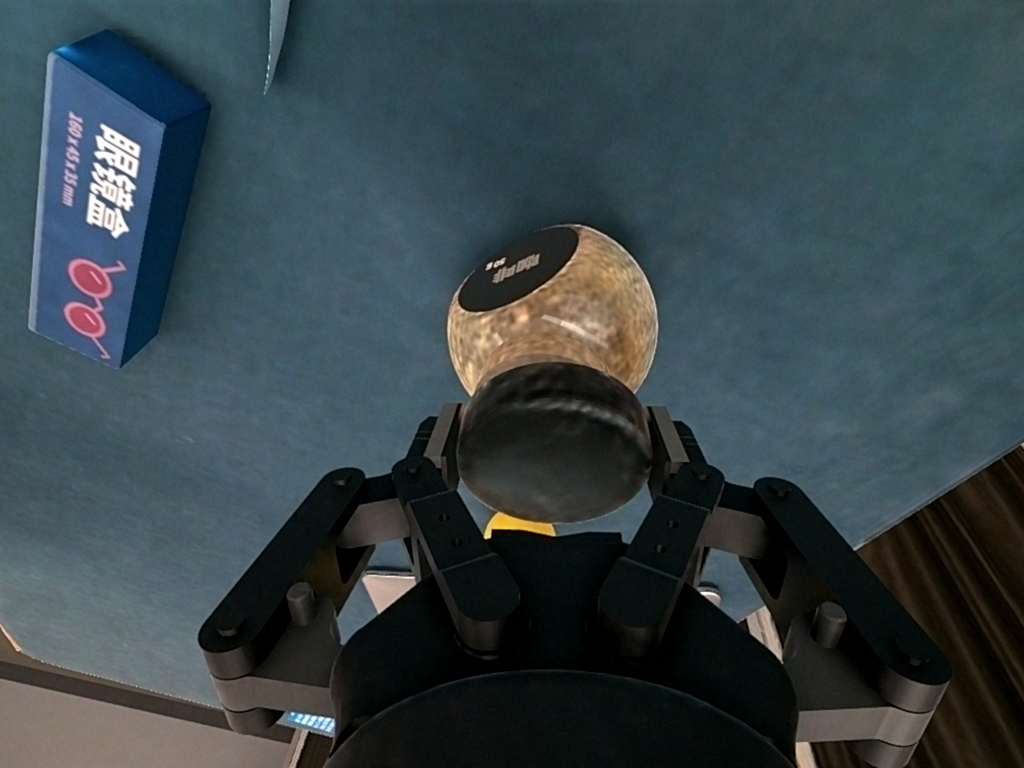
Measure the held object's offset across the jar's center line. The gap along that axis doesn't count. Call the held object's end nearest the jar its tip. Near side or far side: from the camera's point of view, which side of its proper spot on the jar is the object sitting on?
Near side
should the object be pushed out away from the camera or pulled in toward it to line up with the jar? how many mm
pushed out away from the camera, 4.4 mm
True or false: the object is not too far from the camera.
True
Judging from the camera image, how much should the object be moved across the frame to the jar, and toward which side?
4.2 mm toward the left
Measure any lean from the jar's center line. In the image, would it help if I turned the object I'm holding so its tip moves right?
Yes
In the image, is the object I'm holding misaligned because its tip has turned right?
No
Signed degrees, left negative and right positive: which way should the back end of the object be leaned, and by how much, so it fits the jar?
-3°
